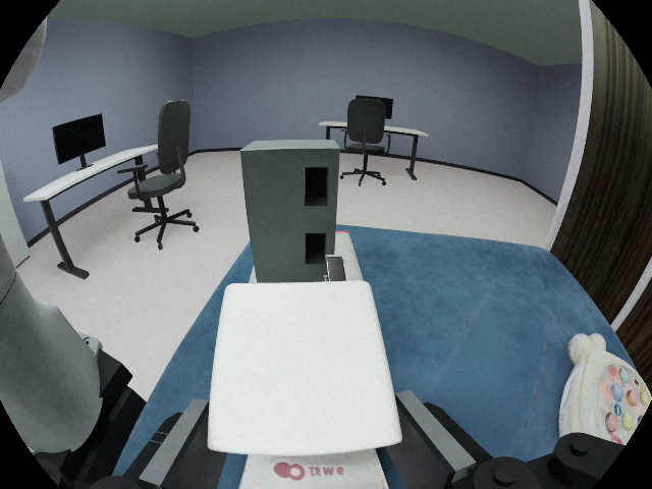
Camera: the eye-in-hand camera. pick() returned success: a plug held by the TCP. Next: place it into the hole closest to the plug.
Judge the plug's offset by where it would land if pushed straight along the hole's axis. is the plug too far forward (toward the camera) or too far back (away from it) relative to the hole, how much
too far forward, 8 mm

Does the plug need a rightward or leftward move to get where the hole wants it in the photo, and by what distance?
Leftward, 7 mm

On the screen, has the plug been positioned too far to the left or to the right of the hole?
It has been positioned too far to the right.

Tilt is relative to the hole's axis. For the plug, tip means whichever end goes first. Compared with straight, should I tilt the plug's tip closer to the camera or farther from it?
Farther from the camera.
